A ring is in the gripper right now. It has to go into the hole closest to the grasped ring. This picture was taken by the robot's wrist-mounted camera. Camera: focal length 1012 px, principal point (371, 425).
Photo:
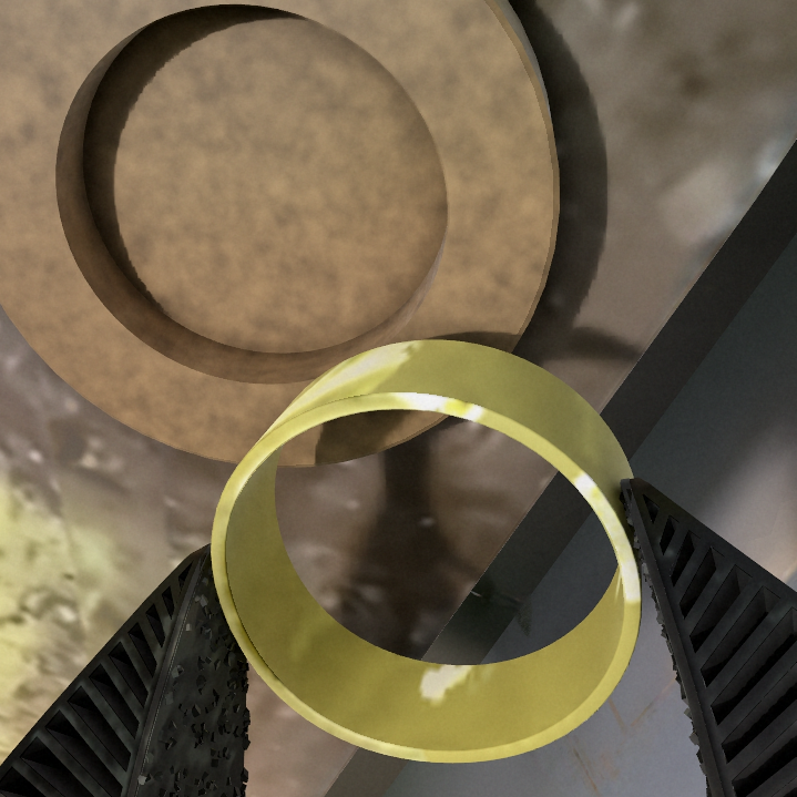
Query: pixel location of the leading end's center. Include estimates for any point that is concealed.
(443, 516)

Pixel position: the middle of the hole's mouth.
(249, 212)

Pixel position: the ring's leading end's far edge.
(388, 661)

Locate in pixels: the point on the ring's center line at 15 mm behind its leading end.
(422, 571)

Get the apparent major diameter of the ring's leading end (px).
383

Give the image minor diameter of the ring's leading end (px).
329

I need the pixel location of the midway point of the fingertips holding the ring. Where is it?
(422, 475)

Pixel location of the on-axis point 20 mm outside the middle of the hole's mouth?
(212, 268)

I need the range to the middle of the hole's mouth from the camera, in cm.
13.9 cm

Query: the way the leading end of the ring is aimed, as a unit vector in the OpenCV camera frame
[0.23, -0.37, 0.90]

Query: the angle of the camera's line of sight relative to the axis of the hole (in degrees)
23

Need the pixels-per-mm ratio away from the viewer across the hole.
7.1

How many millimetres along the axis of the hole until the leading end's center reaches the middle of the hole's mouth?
15.3 mm

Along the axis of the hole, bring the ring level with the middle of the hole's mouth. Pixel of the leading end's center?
(448, 457)

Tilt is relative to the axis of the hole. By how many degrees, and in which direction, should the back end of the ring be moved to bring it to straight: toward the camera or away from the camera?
6°, away from the camera

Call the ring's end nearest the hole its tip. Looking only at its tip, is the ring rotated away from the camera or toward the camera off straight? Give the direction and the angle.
Away from the camera, 6°

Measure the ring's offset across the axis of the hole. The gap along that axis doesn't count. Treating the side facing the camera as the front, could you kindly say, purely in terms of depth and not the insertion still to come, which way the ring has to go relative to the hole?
Toward the front

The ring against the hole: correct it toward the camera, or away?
toward the camera

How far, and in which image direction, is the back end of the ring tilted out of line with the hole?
9° to the left

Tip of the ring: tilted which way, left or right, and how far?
9° to the right
